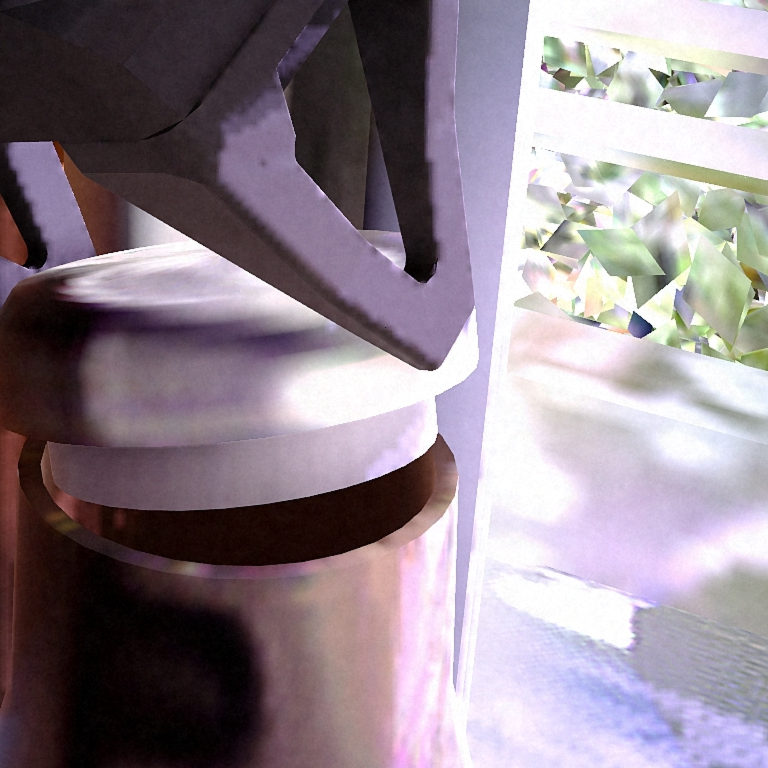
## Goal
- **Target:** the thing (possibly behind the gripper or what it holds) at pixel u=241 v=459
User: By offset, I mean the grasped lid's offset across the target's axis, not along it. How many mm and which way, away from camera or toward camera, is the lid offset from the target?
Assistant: 15.0 mm toward the camera.
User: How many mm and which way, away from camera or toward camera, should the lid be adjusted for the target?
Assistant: 15.0 mm away from the camera.
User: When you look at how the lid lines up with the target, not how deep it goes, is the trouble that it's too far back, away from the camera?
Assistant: No
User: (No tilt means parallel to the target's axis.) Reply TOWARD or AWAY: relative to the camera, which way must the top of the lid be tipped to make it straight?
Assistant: TOWARD
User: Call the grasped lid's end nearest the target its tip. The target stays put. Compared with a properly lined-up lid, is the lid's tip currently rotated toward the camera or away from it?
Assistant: The tip is rotated 13° toward the camera.
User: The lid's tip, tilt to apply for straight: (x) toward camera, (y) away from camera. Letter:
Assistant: y
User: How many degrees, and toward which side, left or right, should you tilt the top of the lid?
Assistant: 8 degrees, right
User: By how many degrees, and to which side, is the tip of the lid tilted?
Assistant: 8° to the right
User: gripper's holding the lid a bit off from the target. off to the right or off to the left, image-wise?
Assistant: to the right
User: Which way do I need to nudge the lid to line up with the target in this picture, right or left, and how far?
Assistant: Left, 0.8 mm
